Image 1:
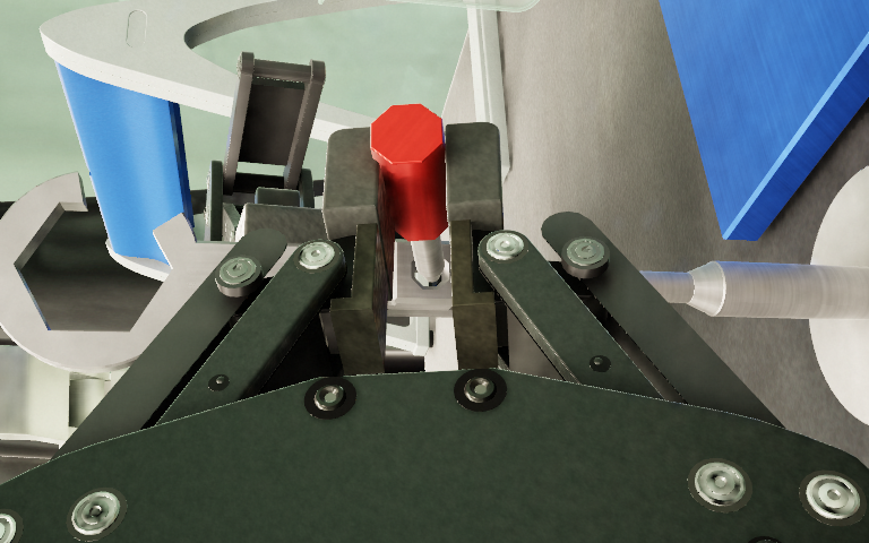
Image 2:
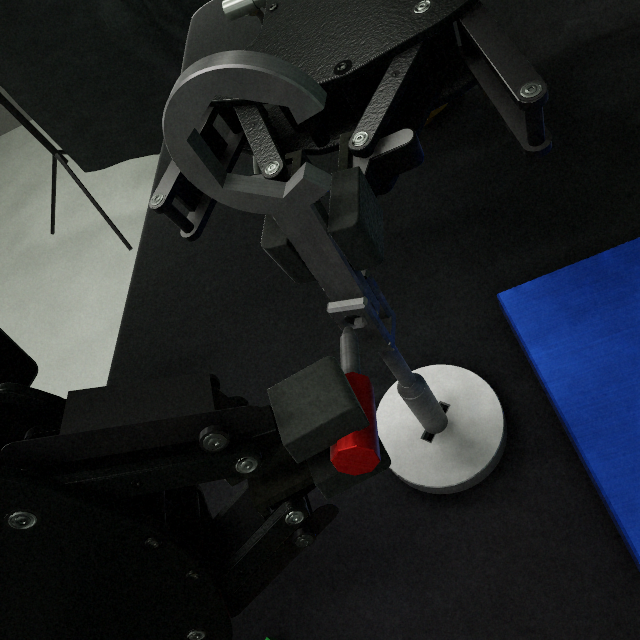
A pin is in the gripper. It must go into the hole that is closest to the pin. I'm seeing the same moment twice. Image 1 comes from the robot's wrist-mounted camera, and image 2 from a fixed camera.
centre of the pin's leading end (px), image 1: (432, 276)
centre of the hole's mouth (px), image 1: (430, 270)
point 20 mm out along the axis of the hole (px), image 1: (454, 241)
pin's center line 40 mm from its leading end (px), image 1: (409, 147)
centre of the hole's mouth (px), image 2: (354, 321)
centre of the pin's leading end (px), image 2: (348, 329)
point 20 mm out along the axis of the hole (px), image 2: (348, 386)
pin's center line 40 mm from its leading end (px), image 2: (354, 447)
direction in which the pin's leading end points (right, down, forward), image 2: [0.01, -0.64, 0.77]
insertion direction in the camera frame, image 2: [0.12, -0.85, 0.51]
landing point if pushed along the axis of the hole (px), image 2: (349, 322)
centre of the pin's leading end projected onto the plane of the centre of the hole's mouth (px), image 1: (429, 279)
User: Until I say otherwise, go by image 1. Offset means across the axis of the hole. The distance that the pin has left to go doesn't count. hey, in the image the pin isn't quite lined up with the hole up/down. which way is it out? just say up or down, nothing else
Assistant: down
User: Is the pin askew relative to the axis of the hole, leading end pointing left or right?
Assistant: right
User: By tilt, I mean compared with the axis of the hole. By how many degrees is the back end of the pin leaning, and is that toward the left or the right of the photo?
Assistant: 16°, toward the left.
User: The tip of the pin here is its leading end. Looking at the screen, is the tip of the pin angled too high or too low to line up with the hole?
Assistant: Too low
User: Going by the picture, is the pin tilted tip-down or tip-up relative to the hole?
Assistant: tip-down
